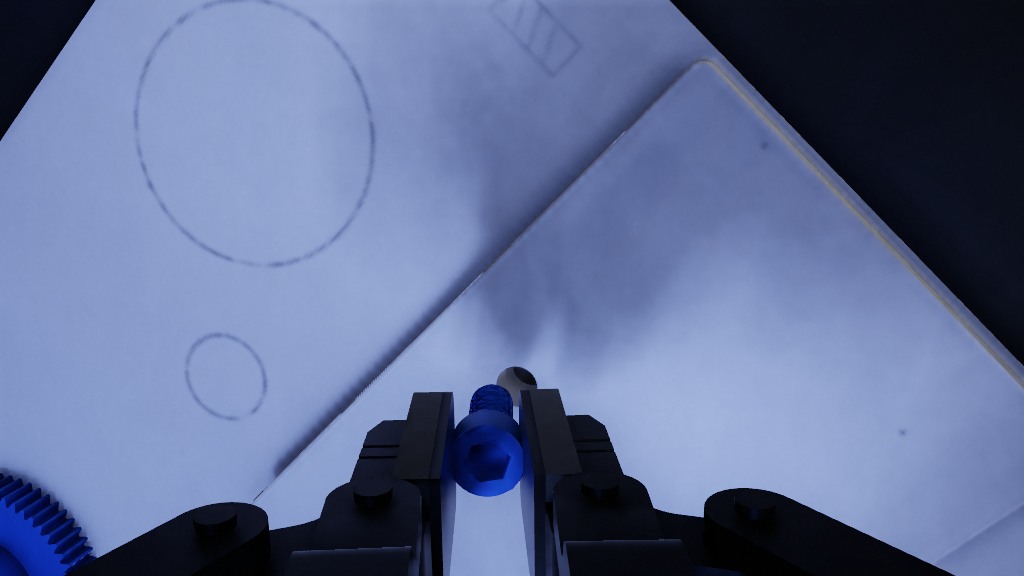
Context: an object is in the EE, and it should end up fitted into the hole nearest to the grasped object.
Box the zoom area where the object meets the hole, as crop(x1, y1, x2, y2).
crop(370, 270, 580, 480)
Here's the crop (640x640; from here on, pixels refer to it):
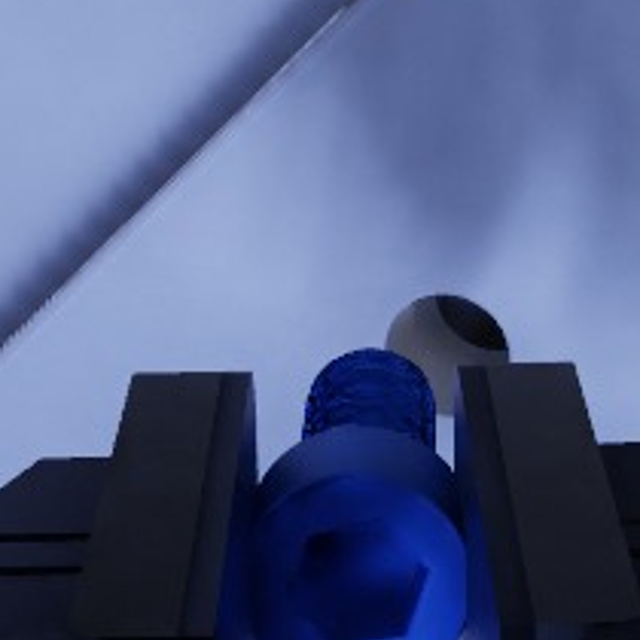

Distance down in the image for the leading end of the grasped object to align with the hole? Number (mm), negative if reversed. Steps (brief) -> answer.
Leading end at (371, 406), hole at (446, 356)
Gap along the axis ≈ 18.1 mm
Pushed straight in, it lands at (440, 316)
Its miss has a component of 38.9 px up in the image
Scale that way ≈ 13.33 px/mm
Offset = 38.9 / 13.33 = 2.9 mm
Answer: 2.9

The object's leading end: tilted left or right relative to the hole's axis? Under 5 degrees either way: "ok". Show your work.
Leading end at (371, 406)
20 mm back along its center line: (359, 528)
If it were straight, that would be at (276, 529)
The difference has a component of 80.8 px right
At about 16.71 px/mm, that's 80.8 / 16.71 = 4.8 mm
Its tail end leans asin(4.8 / 20) = 14° that way, so its leading end points left
Answer: left
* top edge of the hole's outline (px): (446, 295)
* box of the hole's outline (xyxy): [386, 295, 508, 415]
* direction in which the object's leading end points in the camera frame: [0.01, -0.22, 0.97]
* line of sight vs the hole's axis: 25 degrees
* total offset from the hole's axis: 3.0 mm
